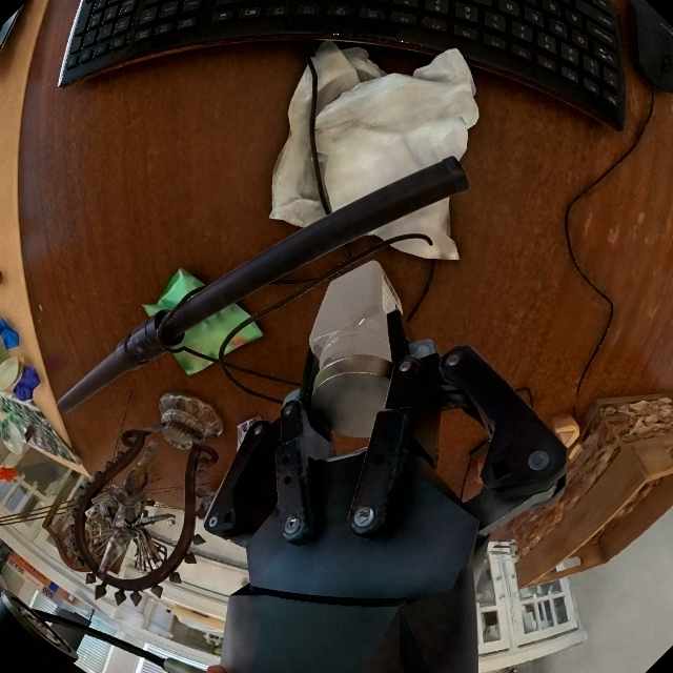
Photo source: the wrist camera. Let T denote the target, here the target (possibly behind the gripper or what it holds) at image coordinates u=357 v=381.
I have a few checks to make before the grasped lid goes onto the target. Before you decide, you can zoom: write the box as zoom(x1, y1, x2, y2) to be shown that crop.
zoom(260, 310, 430, 480)
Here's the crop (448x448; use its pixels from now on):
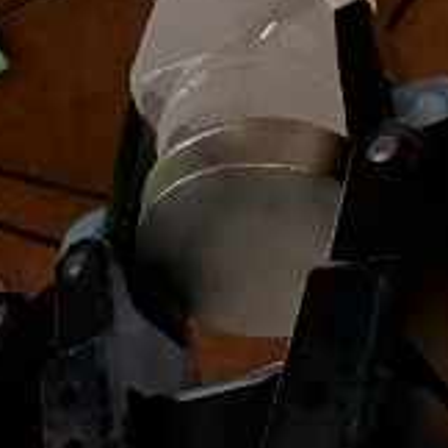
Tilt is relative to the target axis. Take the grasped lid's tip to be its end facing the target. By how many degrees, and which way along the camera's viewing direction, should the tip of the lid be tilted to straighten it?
6.2° away from the camera
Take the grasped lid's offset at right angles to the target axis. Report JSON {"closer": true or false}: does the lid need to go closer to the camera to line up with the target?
{"closer": true}
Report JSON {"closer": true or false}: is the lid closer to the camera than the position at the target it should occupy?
{"closer": false}
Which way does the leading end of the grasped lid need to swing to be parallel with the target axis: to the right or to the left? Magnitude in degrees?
1.3° left
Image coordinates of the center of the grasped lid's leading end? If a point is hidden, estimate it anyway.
[269, 215]
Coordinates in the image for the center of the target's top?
[256, 188]
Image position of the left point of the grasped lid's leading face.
[141, 206]
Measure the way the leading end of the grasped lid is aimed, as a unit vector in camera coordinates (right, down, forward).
[0.11, -0.59, 0.80]
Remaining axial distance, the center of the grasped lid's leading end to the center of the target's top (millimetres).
3.9 mm
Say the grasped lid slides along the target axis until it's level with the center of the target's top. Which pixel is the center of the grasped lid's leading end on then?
[270, 201]
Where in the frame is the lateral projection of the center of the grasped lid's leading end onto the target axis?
[255, 202]
